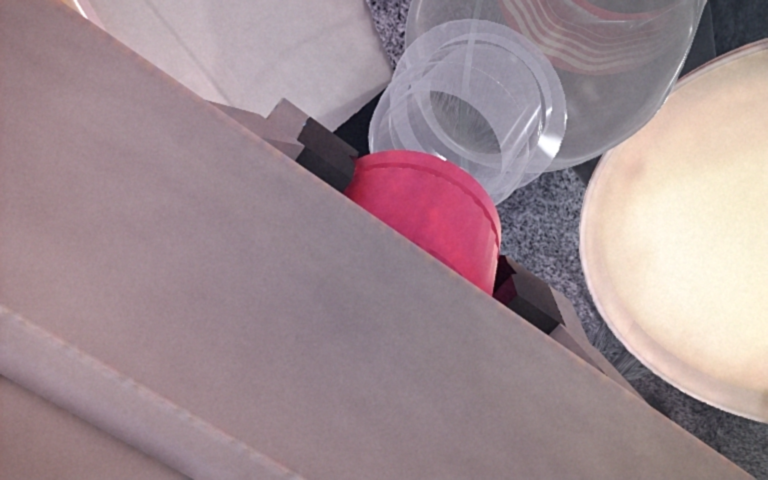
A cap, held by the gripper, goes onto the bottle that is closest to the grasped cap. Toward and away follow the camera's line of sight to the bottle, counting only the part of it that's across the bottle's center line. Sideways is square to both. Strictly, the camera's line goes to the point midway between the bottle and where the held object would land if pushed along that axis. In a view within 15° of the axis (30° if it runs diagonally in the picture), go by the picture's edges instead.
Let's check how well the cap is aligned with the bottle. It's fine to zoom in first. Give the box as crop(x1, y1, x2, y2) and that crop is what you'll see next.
crop(200, 20, 600, 420)
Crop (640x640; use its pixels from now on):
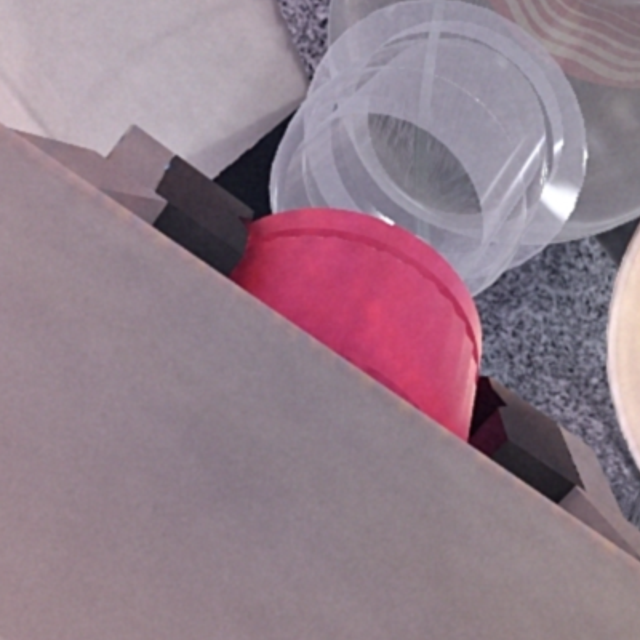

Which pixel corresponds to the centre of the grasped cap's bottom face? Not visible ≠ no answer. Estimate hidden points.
(333, 335)

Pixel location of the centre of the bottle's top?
(380, 214)

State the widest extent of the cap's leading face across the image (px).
293

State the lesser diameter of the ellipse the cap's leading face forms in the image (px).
231

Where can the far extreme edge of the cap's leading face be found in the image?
(264, 421)

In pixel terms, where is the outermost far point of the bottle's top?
(318, 291)

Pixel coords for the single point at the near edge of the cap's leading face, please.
(415, 235)

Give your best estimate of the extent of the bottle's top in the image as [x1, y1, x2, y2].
[268, 93, 502, 323]

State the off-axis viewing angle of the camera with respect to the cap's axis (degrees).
38.0

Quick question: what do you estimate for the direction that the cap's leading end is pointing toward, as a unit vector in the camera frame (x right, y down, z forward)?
[0.20, -0.60, 0.77]

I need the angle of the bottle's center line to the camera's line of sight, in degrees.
34.2

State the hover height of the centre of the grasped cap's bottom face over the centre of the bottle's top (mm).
4

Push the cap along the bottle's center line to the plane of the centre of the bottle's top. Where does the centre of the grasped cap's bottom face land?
(349, 315)

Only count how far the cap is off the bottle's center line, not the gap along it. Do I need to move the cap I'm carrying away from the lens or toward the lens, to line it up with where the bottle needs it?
I need to move it toward the lens.

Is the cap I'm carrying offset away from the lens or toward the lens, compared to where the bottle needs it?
It's offset away from the lens.

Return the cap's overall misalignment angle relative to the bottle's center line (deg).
13.9
